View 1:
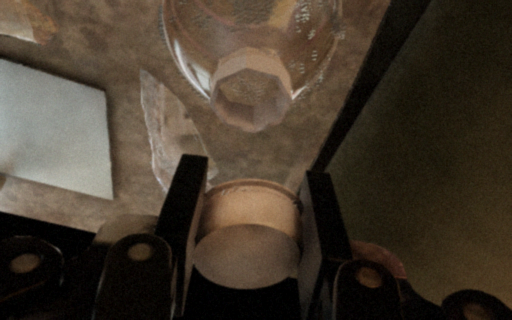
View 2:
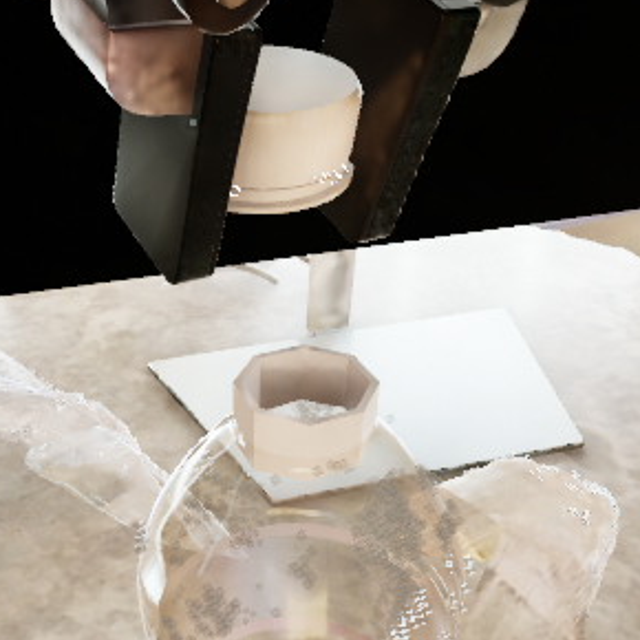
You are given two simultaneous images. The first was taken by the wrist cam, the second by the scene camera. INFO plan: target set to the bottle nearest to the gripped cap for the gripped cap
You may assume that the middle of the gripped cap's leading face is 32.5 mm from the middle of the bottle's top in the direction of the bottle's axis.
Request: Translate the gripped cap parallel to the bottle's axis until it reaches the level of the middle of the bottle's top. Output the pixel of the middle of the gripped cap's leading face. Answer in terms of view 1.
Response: (250, 135)
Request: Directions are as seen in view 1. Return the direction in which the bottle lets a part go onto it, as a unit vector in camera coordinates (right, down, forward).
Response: [0.00, -0.72, 0.69]
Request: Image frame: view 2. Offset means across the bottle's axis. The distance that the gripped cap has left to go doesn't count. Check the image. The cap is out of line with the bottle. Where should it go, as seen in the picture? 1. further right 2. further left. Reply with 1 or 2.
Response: 1
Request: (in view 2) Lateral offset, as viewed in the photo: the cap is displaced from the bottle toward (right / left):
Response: Left
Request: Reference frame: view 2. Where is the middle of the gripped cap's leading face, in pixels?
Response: (255, 169)
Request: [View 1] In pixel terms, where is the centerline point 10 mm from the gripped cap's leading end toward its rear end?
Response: (249, 247)
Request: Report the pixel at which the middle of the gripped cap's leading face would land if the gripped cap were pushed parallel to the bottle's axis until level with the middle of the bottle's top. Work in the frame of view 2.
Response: (254, 349)
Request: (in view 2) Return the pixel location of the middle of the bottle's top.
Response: (306, 381)
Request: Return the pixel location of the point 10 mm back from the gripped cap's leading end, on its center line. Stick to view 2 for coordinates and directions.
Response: (258, 104)
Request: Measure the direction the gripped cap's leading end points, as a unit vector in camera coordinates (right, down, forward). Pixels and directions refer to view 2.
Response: [-0.02, 0.73, 0.69]
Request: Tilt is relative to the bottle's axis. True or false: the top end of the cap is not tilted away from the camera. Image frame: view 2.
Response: True
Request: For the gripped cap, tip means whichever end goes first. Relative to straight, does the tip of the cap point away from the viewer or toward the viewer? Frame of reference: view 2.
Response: away
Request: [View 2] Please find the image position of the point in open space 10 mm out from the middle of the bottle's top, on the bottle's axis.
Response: (308, 330)
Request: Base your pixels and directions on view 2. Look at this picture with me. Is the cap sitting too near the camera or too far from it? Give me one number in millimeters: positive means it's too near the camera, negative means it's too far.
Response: -10.1 mm
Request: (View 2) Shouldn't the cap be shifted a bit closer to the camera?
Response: Yes
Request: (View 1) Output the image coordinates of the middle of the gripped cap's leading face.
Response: (249, 217)
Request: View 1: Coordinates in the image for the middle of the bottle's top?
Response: (250, 102)
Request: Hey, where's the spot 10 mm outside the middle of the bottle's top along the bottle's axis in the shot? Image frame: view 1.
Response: (249, 124)
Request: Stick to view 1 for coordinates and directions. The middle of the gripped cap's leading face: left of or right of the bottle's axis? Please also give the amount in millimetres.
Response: Right, 0.2 mm
